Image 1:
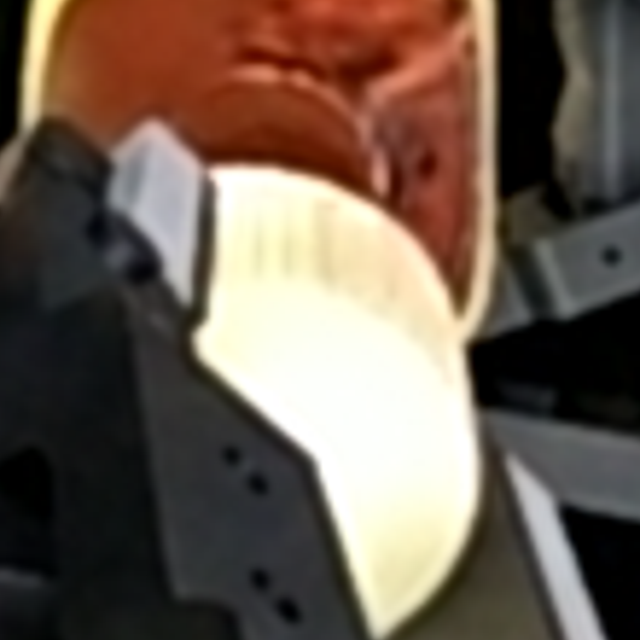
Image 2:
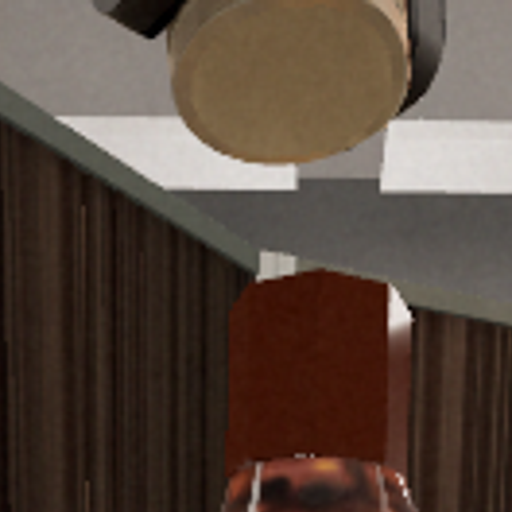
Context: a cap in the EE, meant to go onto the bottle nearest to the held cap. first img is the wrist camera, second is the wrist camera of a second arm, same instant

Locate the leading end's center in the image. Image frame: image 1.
x=265, y=347
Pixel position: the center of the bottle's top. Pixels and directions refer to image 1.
x=265, y=234
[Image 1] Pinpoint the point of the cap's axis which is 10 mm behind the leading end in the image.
x=264, y=394
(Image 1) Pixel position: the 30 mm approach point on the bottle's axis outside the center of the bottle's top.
x=271, y=307
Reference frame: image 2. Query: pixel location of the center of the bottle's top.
x=320, y=314
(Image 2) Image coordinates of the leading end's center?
x=293, y=95
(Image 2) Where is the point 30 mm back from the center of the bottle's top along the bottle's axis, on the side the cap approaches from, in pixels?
x=325, y=66
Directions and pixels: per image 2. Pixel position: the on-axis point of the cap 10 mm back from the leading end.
x=285, y=12
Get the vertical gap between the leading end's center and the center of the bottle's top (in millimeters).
27
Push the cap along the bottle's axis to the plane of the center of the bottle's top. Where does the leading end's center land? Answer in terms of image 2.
x=290, y=315
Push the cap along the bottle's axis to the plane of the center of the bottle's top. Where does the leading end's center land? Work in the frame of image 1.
x=261, y=276
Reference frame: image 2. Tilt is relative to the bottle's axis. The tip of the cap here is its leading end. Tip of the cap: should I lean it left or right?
Left.
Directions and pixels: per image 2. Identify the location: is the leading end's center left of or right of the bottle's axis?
left
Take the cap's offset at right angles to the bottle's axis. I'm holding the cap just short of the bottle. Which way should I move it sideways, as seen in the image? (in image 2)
Right.
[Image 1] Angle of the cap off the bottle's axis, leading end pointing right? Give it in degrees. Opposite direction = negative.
1
